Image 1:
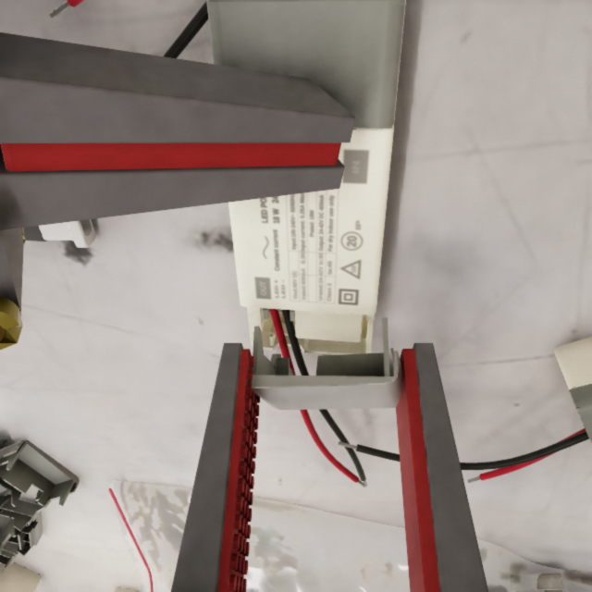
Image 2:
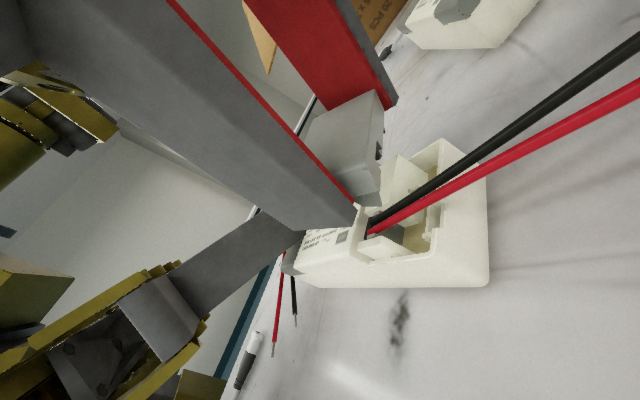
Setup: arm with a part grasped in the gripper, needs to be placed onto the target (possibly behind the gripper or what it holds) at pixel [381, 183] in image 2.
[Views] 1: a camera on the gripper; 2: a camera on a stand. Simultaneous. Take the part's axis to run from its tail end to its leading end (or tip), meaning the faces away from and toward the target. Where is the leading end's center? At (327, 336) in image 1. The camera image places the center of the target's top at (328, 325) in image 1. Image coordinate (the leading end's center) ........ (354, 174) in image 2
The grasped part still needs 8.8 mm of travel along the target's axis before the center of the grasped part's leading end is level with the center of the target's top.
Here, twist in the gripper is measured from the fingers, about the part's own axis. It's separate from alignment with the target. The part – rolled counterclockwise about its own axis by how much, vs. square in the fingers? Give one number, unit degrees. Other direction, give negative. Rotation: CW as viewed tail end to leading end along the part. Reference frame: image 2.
+12
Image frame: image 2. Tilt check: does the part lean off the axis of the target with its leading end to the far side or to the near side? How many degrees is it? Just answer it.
far side, 19 deg
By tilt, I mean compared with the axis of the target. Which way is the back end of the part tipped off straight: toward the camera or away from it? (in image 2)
The back end is tipped toward the camera.
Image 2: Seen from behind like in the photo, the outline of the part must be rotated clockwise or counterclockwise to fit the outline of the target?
clockwise
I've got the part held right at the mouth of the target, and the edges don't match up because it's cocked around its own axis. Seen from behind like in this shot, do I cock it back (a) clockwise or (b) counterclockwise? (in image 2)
a
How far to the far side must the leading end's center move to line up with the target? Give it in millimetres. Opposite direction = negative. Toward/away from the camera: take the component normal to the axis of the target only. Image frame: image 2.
-3
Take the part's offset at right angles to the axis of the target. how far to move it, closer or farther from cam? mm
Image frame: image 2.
closer, 3 mm
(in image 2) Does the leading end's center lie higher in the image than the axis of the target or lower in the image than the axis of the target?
lower
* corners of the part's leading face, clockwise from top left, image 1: (254, 326), (387, 317), (394, 346), (277, 352)
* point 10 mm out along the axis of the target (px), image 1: (325, 348)
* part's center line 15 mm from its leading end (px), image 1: (326, 389)
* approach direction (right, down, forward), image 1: [0.13, -0.60, 0.79]
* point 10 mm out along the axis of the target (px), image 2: (357, 168)
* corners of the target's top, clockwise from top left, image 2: (375, 169), (398, 152), (388, 201), (363, 213)
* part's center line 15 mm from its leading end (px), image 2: (332, 141)
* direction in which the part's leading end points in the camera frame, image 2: [0.55, 0.61, 0.57]
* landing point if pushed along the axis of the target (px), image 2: (375, 186)
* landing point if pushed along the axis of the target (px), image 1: (329, 316)
